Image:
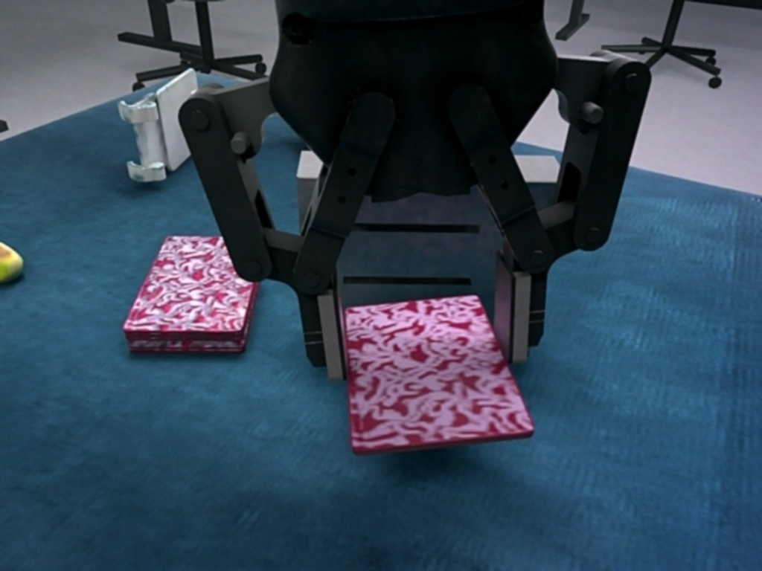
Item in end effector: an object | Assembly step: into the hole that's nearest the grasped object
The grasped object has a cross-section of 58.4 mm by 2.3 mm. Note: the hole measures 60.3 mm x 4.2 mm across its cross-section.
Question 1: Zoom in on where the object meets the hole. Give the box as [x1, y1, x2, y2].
[220, 220, 570, 570]
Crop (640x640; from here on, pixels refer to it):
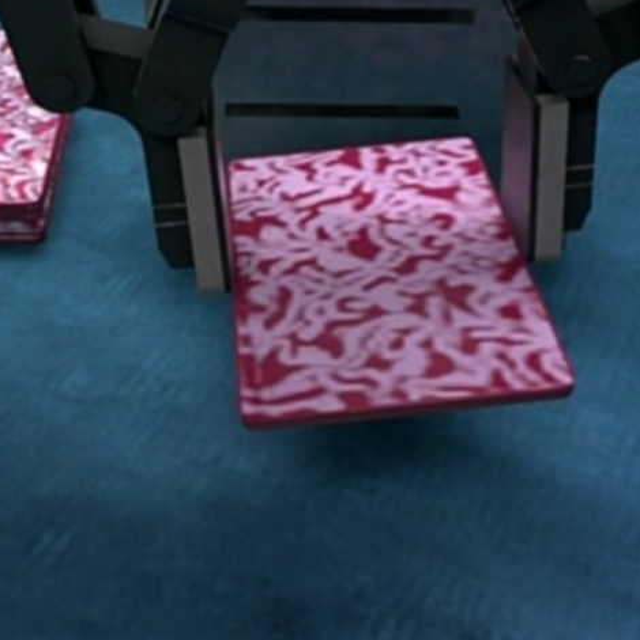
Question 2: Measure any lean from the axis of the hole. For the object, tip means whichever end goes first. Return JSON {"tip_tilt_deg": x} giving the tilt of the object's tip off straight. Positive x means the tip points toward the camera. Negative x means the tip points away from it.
{"tip_tilt_deg": -7.2}
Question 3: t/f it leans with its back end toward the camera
true
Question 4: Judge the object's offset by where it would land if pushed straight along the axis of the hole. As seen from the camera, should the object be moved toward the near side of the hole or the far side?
far
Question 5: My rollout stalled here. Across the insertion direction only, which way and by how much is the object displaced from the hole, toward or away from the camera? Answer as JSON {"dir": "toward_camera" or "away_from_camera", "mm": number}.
{"dir": "toward_camera", "mm": 2.9}
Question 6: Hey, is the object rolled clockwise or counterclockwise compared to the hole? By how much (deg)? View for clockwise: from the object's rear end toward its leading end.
counterclockwise, 5.5°
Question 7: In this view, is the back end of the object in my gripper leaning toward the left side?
No
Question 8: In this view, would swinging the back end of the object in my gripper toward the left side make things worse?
No
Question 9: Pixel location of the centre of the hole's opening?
(343, 111)
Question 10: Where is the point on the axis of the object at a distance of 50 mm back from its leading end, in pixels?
(378, 276)
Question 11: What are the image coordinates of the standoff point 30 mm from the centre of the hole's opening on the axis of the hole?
(350, 185)
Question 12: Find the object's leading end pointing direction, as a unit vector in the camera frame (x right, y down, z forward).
[-0.07, -0.47, 0.88]
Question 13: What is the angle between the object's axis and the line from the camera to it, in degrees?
30.7°
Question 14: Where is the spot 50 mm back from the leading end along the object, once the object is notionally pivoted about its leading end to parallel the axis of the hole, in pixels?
(364, 302)
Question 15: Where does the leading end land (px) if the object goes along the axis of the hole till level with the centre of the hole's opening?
(344, 101)
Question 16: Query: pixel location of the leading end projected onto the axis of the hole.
(348, 162)
